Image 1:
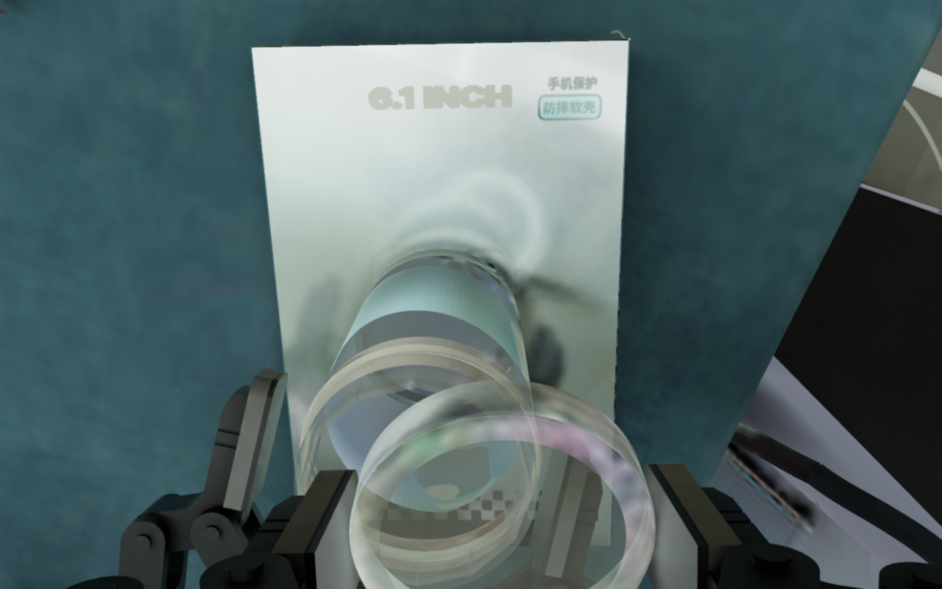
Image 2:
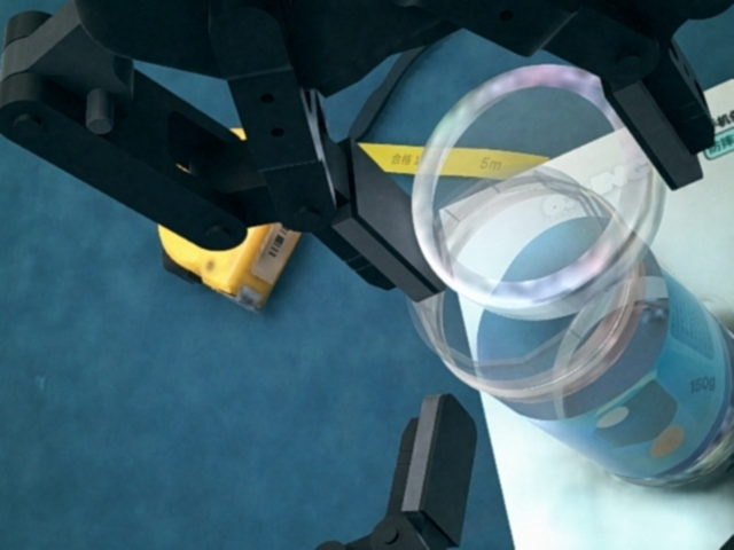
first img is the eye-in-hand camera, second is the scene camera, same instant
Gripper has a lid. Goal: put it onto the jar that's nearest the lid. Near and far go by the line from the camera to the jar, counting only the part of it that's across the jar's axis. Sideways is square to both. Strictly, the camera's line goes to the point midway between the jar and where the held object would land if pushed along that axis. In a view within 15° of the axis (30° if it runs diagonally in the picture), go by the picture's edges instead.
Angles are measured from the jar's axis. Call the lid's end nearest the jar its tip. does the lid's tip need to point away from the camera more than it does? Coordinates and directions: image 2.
no
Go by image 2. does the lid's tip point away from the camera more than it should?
yes
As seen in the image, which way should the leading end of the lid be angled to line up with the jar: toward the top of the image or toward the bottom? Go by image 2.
bottom
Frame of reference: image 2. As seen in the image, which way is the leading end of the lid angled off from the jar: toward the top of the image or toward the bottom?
top
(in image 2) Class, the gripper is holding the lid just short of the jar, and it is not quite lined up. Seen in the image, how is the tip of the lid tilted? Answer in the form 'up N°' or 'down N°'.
up 2.4°
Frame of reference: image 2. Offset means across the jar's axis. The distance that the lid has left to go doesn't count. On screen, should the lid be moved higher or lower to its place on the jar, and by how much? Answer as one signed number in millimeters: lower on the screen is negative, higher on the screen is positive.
-17 mm
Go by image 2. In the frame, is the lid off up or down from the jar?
up
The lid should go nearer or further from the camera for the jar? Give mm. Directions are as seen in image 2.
Further, 5 mm.
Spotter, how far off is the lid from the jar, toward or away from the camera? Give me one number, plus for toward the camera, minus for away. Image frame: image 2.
+5 mm
